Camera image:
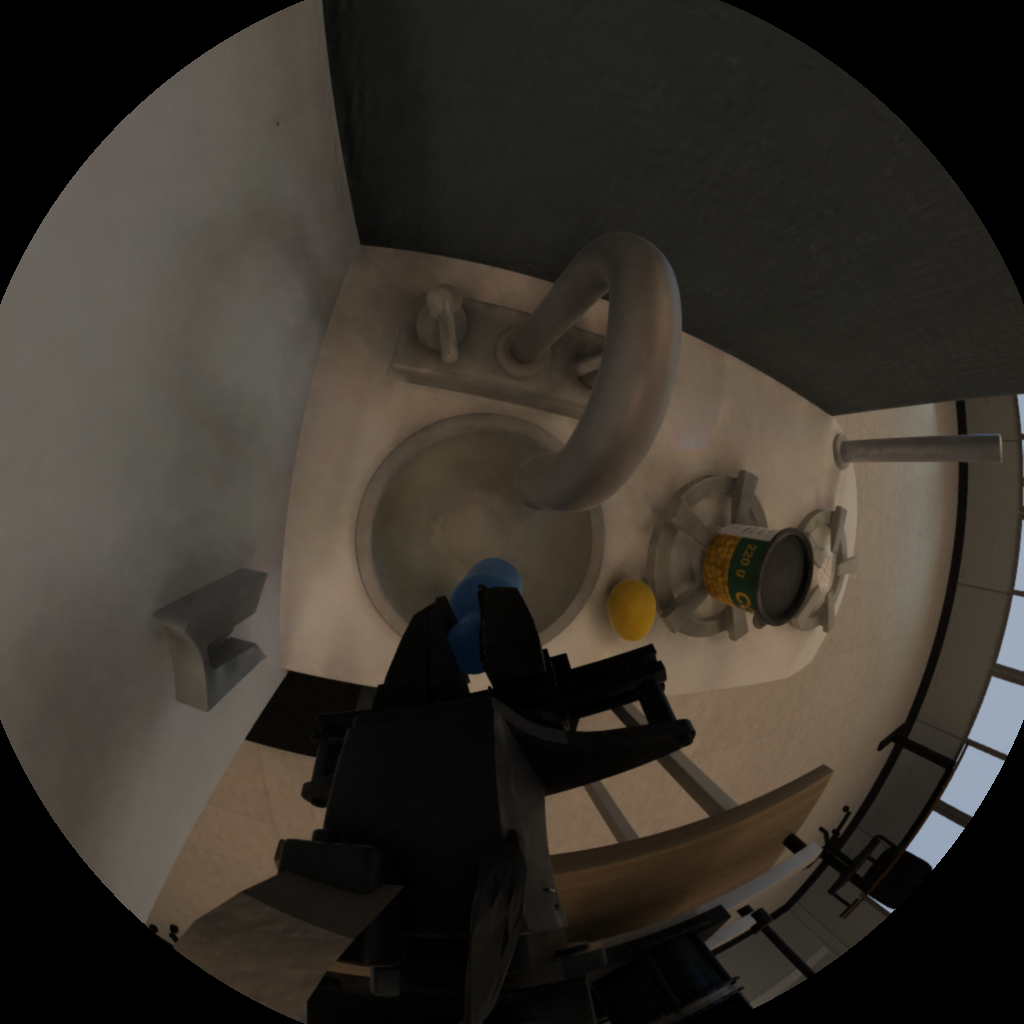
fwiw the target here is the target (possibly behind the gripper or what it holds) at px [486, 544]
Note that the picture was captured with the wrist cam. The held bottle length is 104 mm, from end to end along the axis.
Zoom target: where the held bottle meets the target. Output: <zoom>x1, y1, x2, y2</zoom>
<zoom>300, 380, 720, 800</zoom>
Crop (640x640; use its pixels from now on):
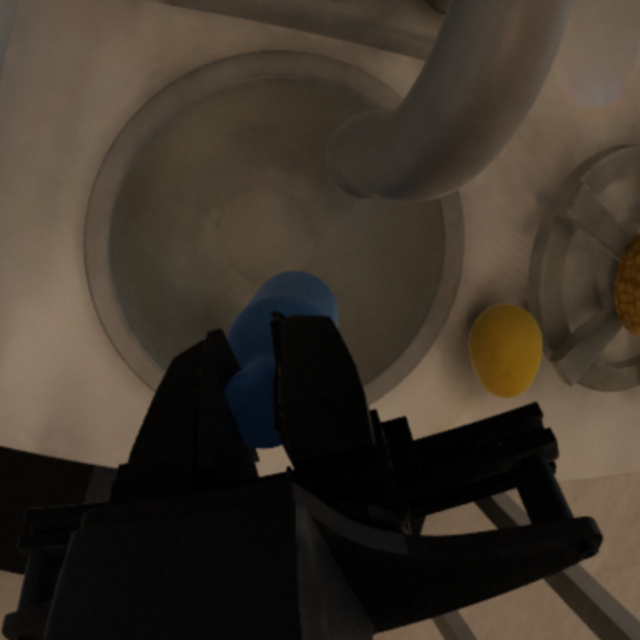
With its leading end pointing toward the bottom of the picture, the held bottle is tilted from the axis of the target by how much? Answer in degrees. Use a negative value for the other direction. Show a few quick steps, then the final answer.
Leading end at (295, 313)
50 mm back along its center line: (283, 345)
If it were straight, that would be at (325, 355)
The difference has a component of 10.6 px toward the top of the picture
At about 3.22 px/mm, that's 10.6 / 3.22 = 3.3 mm
Its rear end leans asin(3.3 / 50) = 4° that way, so its leading end points toward the bottom of the picture
Answer: 4
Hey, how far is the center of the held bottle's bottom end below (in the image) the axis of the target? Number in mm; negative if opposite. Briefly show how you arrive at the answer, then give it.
Leading end at (295, 313), target at (284, 250)
Gap along the axis ≈ 18.3 mm
Pushed straight in, it lands at (287, 301)
Its miss has a component of 51.0 px toward the bottom of the picture
Scale that way ≈ 2.43 px/mm
Offset = 51.0 / 2.43 = 21.0 mm
Answer: 21.0
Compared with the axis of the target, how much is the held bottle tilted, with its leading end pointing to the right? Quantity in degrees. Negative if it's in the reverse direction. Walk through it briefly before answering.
Leading end at (295, 313)
50 mm back along its center line: (283, 345)
If it were straight, that would be at (325, 355)
The difference has a component of 40.3 px to the left
At about 3.38 px/mm, that's 40.3 / 3.38 = 11.9 mm
Its rear end leans asin(11.9 / 50) = 14° that way, so its leading end points to the right
Answer: 14
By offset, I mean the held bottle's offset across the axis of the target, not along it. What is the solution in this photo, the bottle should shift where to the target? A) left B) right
A
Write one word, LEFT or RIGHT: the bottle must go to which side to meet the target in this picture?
LEFT
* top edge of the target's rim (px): (284, 74)
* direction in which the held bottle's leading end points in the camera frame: [0.02, 0.00, 1.00]
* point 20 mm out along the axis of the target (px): (292, 258)
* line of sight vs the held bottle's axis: 12°
